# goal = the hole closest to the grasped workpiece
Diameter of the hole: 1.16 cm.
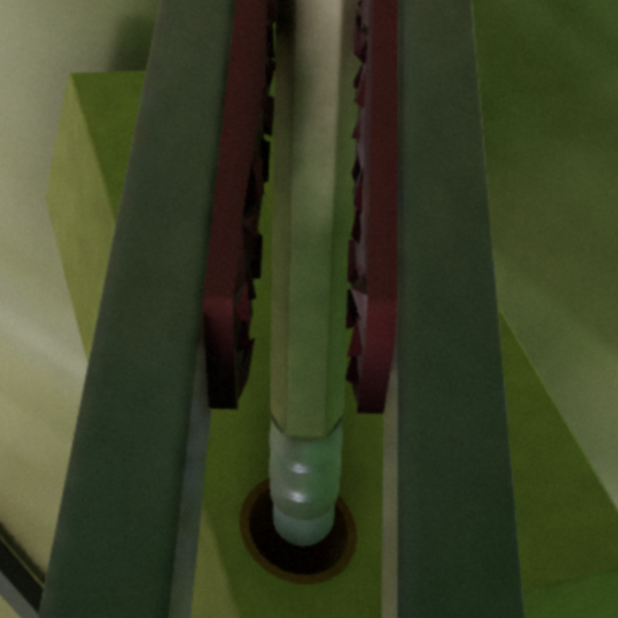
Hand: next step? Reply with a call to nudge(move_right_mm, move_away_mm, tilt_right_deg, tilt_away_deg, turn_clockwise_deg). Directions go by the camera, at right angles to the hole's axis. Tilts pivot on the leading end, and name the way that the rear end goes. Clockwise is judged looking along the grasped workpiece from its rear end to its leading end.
nudge(-0.3, -0.3, 12, 3, 0)
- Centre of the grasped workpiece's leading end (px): (303, 522)
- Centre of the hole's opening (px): (298, 527)
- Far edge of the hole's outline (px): (312, 486)
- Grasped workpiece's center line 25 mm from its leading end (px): (308, 364)
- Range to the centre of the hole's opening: 17.4 cm
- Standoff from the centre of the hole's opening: 0.0007 m
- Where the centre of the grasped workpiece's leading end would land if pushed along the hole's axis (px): (301, 526)
